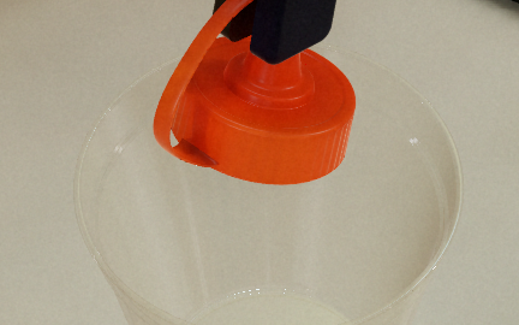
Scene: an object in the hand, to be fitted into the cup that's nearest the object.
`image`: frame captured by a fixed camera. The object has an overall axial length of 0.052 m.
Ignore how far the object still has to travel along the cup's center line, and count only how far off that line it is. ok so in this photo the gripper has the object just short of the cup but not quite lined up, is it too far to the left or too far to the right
too far to the left

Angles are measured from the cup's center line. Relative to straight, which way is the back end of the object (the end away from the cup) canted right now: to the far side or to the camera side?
Far side

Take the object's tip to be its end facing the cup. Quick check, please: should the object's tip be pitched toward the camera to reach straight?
No

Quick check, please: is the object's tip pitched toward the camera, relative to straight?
Yes

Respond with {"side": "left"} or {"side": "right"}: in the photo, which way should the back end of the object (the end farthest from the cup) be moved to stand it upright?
{"side": "left"}

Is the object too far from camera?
No

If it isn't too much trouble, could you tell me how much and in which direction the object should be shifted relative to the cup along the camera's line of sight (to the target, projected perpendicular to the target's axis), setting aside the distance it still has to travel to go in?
5 mm away from the camera

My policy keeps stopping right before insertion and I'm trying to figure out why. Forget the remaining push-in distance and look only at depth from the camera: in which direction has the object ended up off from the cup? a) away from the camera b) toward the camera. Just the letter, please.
b
